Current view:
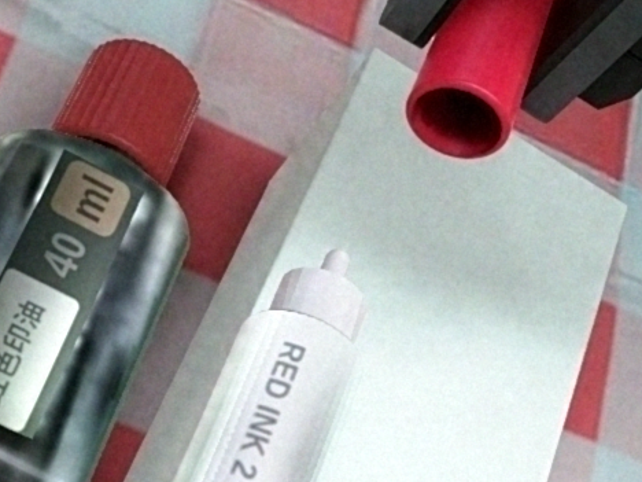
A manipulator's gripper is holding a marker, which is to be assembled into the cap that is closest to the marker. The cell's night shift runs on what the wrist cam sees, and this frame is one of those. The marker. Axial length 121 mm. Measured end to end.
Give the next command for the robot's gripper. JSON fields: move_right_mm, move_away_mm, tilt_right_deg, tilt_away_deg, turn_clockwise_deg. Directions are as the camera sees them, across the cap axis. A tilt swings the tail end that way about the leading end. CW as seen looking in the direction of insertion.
{"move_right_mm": 7.3, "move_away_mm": 1.9, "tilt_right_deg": 0, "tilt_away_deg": -1, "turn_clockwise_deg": 0}
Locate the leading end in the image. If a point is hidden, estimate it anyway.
x=341, y=251
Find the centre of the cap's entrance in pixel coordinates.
x=456, y=123
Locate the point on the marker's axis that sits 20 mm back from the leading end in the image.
x=286, y=388
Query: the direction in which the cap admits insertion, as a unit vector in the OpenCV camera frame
[0.34, -0.79, 0.52]
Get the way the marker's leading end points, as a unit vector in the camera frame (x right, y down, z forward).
[0.33, -0.79, 0.51]
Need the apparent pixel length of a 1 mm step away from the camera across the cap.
5.4
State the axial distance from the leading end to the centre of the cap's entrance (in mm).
27.1 mm
